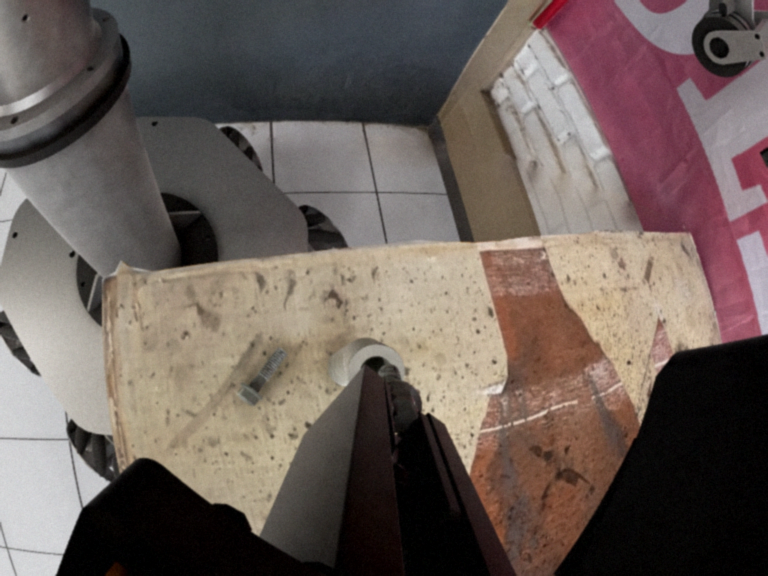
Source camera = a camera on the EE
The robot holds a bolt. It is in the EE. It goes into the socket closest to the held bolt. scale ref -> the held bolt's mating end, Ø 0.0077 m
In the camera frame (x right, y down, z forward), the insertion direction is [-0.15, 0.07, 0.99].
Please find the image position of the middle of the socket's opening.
(376, 372)
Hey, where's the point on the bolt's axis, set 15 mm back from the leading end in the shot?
(391, 388)
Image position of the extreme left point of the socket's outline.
(359, 373)
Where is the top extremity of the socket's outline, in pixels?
(376, 356)
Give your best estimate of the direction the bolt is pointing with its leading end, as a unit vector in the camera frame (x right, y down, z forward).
[-0.04, -0.07, 1.00]
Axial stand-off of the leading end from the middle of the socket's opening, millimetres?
Hard to tell when looking along the axis: probably 14 to 31 mm. A look from the side would help.
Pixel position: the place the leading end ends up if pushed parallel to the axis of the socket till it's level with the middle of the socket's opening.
(381, 367)
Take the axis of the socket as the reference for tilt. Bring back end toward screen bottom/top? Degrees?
Toward screen top, 8°
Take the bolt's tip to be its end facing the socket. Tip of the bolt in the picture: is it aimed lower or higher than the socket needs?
higher
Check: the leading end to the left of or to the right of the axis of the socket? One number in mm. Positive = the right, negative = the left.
2.1
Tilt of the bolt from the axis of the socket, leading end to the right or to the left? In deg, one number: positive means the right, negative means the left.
6
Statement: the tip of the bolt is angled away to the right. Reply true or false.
true
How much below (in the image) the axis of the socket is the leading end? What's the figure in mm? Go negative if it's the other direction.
-2.0
